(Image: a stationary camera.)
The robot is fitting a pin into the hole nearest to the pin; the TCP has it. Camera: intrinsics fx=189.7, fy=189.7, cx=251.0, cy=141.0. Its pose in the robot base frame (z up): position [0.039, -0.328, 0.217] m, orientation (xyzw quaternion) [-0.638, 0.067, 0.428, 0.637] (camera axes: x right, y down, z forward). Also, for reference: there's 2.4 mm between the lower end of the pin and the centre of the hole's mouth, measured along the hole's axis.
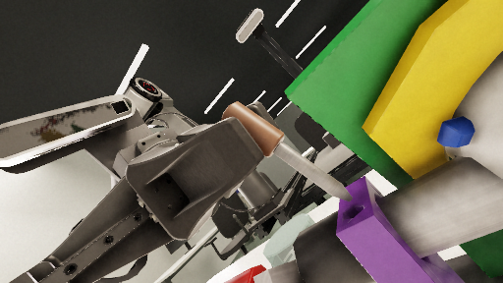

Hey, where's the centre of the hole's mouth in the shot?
(352, 210)
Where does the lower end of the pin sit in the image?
(351, 199)
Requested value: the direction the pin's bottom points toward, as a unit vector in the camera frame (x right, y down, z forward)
[0.79, 0.58, -0.22]
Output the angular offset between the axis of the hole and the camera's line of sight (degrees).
69°
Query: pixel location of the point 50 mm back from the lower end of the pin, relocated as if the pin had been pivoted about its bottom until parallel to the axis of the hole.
(265, 103)
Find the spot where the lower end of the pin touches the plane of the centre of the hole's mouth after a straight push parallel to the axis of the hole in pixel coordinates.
(355, 205)
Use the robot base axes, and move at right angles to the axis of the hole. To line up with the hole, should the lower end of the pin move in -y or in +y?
-y
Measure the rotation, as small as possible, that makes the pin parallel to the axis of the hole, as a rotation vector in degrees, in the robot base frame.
[-4, 13, 0]
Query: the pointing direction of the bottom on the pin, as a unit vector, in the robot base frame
[0.23, 0.07, -0.97]
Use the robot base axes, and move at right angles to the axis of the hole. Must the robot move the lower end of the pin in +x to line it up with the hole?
no
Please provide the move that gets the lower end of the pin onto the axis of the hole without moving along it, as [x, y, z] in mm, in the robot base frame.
[-1.2, -3.1, 0.0]
